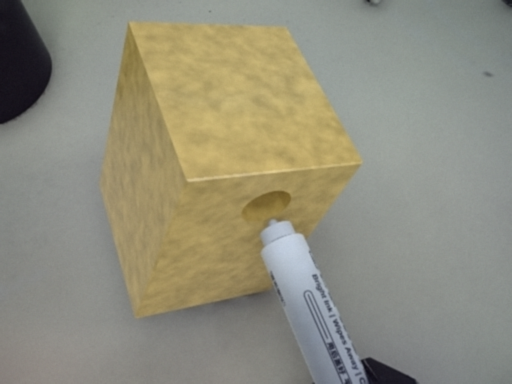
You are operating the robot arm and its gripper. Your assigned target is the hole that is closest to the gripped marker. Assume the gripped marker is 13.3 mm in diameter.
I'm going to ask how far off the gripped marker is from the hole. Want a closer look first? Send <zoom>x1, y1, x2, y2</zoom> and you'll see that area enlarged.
<zoom>150, 130, 390, 370</zoom>
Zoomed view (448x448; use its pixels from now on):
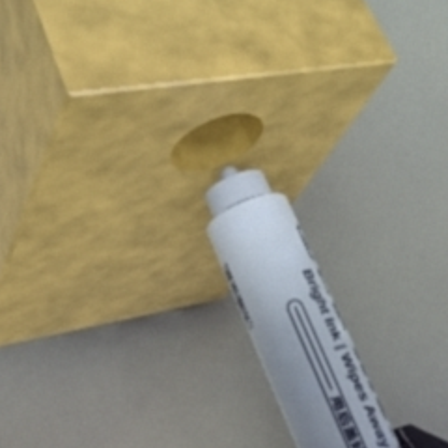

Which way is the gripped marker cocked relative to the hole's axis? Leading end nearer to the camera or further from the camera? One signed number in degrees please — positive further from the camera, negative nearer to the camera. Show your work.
If it were straight, the gripped marker would be seen about 64° from end-on
It's seen about 71° from end-on
Its rear end leans 71 - 64 = 7° further from the camera, so its leading end points nearer to the camera
Answer: -7

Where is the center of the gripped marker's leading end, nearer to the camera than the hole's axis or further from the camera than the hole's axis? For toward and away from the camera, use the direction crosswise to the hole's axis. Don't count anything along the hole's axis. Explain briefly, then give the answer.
Leading end at (226, 167), hole at (217, 143)
Gap along the axis ≈ 2.4 mm
Pushed straight in, it lands at (220, 154)
Its miss has a component of 12.2 px further from the camera
Scale that way ≈ 2.9 px/mm
Offset = 12.2 / 2.9 = 4.2 mm
Answer: Further

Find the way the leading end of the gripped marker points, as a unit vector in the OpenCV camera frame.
[-0.37, -0.85, 0.37]

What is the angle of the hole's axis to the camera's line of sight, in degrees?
63

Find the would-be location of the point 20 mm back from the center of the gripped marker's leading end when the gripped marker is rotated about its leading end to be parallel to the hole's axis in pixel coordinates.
(275, 279)
